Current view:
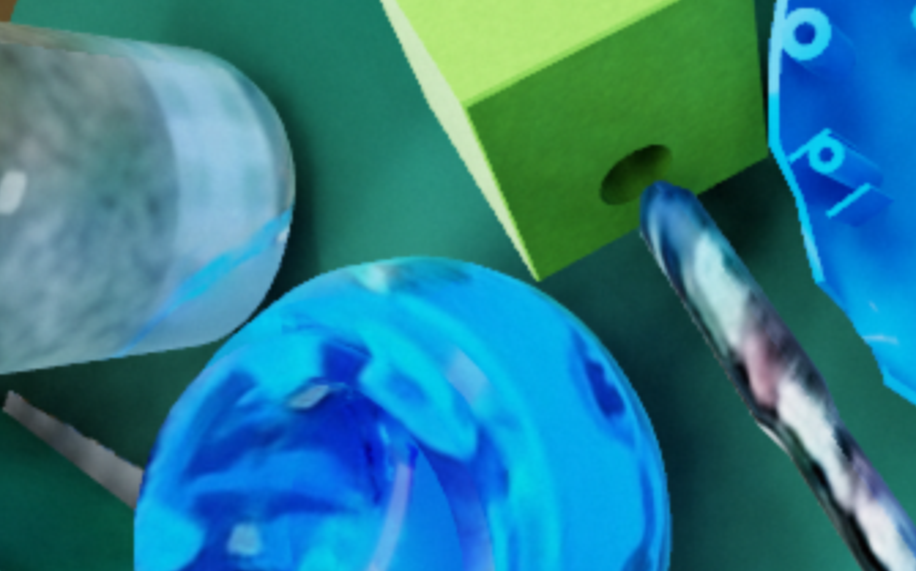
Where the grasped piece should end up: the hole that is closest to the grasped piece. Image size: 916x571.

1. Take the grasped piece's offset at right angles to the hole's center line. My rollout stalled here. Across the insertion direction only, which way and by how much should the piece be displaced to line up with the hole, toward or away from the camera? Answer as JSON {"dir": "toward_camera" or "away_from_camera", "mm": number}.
{"dir": "toward_camera", "mm": 3.8}

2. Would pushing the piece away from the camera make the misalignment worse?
Yes

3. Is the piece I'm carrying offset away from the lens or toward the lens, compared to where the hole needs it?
It's offset away from the lens.

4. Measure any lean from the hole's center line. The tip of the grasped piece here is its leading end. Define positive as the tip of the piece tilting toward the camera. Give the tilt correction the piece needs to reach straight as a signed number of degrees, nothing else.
6

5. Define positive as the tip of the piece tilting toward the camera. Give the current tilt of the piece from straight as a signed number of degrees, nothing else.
-6

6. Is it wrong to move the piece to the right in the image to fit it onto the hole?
Yes
